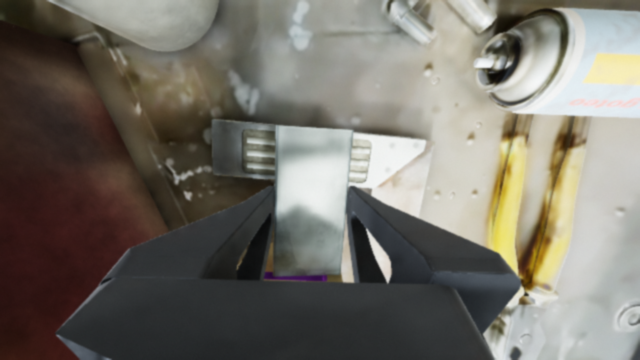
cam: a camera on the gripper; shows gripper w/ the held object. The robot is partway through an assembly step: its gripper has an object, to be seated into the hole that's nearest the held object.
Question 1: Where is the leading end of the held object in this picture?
[307, 273]
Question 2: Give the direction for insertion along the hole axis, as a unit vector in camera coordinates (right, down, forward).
[-0.06, 0.98, 0.21]
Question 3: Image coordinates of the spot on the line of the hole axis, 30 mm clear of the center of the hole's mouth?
[289, 224]
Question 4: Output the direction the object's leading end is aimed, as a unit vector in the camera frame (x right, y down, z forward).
[-0.06, 0.97, 0.22]
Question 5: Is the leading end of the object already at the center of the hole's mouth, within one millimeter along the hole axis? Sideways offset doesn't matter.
Yes
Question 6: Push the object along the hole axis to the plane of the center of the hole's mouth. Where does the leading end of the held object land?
[307, 273]
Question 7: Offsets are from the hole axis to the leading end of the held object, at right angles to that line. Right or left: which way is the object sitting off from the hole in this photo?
right
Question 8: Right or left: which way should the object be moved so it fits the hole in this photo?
left
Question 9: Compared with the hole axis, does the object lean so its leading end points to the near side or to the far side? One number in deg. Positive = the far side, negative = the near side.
1
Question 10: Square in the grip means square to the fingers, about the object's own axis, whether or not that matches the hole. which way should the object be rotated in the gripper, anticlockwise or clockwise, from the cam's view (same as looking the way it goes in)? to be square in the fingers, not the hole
clockwise
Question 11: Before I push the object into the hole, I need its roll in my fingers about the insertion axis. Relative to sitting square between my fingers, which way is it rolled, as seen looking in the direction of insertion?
Counterclockwise
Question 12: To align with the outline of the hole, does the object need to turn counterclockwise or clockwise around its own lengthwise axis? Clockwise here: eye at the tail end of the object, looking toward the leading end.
Clockwise
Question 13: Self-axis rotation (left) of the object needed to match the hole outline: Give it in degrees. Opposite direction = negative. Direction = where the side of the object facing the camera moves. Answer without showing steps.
6
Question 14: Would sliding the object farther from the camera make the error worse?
Yes
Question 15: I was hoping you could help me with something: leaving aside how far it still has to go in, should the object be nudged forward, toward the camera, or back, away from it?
forward
